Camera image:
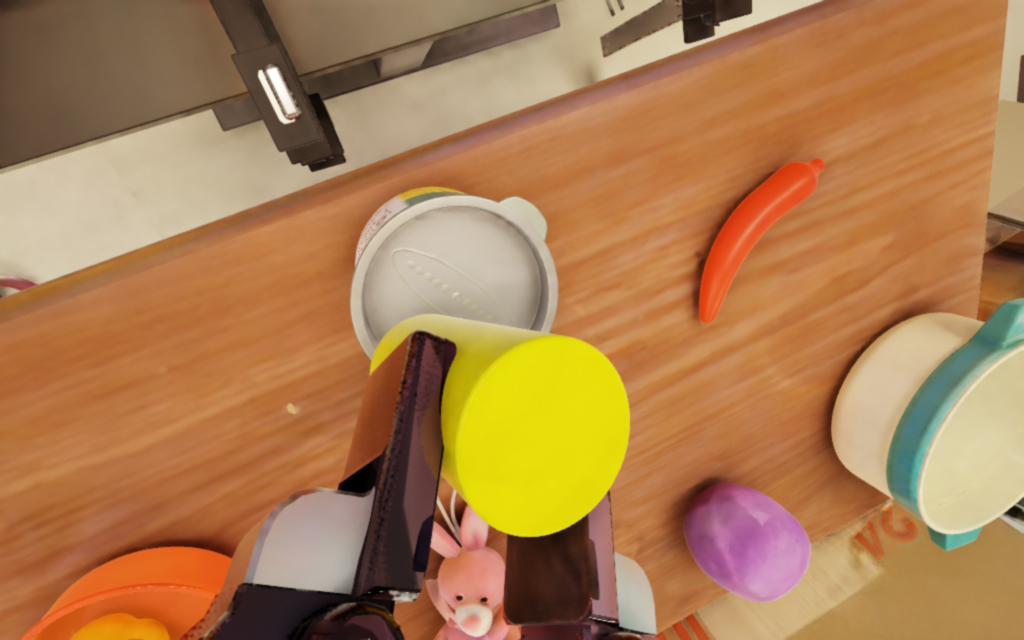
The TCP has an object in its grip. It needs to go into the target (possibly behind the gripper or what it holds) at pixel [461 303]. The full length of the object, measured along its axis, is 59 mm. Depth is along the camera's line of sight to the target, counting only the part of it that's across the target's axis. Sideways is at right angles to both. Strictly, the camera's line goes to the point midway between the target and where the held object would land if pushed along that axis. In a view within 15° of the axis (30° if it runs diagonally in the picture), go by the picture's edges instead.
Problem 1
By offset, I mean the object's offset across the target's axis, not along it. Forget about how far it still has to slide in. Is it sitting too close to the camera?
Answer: No
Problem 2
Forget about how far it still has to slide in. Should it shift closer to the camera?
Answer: Yes
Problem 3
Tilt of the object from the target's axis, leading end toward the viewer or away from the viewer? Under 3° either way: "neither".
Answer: Away
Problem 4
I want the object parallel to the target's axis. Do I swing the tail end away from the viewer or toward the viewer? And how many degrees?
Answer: Away, 8°
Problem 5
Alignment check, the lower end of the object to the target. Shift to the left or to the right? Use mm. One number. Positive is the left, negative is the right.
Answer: -16.5
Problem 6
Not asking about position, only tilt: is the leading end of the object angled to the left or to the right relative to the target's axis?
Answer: Left
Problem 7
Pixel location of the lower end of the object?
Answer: (428,371)
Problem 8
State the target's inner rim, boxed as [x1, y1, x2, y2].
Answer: [363, 207, 548, 388]
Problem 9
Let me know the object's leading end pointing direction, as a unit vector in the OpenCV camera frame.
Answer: [-0.46, -0.07, 0.89]
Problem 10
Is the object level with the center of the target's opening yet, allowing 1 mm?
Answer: No
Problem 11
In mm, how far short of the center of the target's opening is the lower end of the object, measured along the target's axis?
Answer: 28.1 mm
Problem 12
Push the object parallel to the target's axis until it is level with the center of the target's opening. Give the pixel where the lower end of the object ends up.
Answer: (416,334)
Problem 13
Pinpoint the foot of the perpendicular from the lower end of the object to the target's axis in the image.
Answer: (481,333)
